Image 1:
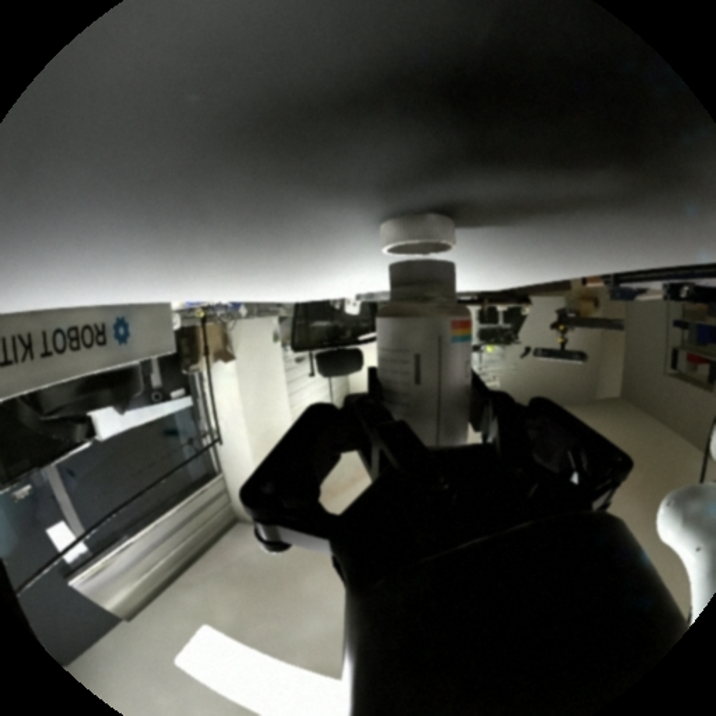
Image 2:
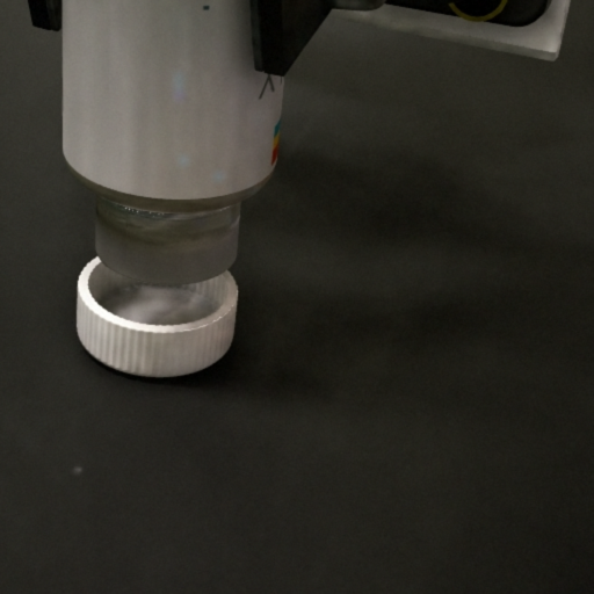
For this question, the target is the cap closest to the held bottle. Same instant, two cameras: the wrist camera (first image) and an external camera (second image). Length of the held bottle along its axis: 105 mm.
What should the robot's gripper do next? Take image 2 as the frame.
Shift the held bottle 1.4 mm left and 2.7 mm toward the camera. Then guide it straight in.
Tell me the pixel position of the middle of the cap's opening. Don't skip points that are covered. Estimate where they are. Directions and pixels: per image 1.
[419, 249]
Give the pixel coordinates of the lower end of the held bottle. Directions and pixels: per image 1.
[421, 265]
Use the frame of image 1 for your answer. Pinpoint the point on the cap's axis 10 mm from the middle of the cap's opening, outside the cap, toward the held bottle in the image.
[420, 267]
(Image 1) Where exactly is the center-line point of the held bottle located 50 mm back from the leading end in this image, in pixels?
[424, 360]
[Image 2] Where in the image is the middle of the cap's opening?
[158, 285]
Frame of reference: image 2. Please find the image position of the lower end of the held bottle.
[166, 248]
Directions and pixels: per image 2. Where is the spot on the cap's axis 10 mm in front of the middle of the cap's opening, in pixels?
[160, 251]
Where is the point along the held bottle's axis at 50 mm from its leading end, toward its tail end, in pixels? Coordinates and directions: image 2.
[174, 57]
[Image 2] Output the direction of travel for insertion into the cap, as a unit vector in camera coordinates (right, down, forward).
[-0.12, 0.83, 0.55]
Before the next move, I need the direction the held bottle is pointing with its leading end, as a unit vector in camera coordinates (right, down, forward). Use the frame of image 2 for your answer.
[-0.09, 0.84, 0.53]
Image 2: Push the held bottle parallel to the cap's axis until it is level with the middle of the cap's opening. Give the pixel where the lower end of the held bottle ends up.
[164, 279]
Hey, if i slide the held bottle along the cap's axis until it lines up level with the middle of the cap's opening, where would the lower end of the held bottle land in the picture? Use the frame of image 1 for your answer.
[420, 247]
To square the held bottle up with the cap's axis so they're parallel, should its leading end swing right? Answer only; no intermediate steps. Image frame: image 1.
no
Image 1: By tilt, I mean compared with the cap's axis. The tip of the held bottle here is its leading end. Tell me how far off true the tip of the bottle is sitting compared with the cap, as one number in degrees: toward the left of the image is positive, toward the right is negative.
-2°
